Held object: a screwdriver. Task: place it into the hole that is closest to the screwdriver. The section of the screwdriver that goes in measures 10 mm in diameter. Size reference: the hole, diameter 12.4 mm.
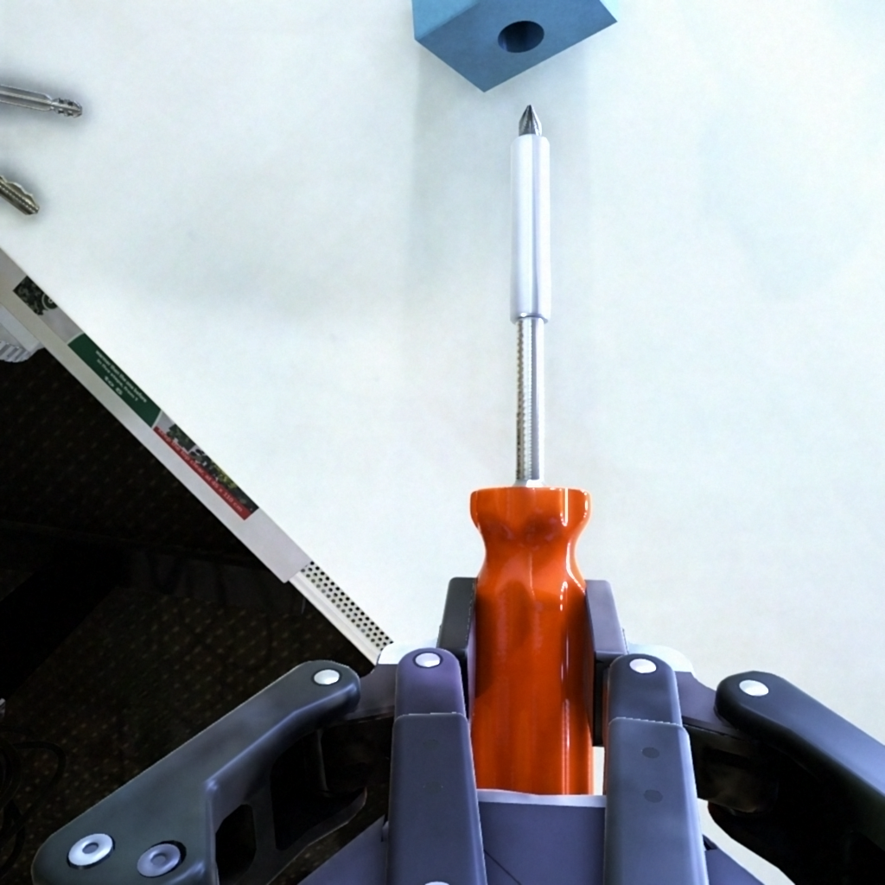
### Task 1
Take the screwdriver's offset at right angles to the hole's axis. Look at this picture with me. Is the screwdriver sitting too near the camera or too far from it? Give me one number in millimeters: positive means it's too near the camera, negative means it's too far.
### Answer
-3.0 mm
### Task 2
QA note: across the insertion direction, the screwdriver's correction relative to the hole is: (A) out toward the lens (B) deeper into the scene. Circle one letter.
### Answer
A
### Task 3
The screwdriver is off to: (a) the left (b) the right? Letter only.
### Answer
b
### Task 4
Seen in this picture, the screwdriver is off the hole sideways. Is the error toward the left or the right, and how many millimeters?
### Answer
Toward the right, 0.7 mm
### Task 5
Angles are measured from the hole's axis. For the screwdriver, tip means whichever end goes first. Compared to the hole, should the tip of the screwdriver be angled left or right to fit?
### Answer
Left.
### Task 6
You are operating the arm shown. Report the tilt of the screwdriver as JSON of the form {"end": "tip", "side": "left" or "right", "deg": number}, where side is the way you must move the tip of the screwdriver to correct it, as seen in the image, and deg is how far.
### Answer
{"end": "tip", "side": "left", "deg": 5}
